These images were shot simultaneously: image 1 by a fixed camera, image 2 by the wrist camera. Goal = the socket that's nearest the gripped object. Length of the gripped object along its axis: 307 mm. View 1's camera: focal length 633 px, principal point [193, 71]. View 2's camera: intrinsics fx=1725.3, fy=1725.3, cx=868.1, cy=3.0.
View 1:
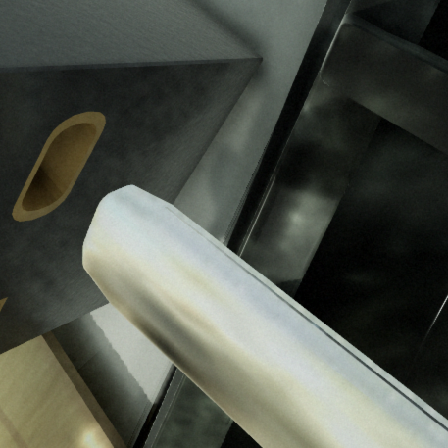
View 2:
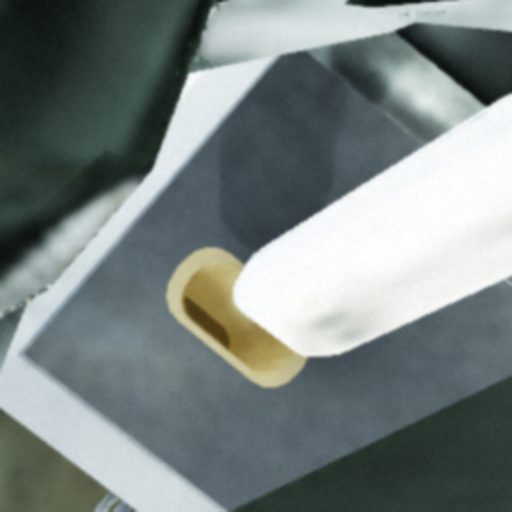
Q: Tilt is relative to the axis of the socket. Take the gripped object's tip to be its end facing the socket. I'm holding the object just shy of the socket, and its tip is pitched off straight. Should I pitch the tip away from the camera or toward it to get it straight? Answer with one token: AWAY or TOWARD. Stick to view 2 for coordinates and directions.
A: TOWARD
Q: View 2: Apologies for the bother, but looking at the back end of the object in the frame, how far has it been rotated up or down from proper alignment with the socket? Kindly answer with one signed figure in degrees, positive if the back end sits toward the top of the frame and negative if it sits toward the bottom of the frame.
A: +9°
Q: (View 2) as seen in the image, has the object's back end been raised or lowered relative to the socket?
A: it's been raised.
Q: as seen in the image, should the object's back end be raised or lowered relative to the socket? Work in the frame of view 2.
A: it should be lowered.
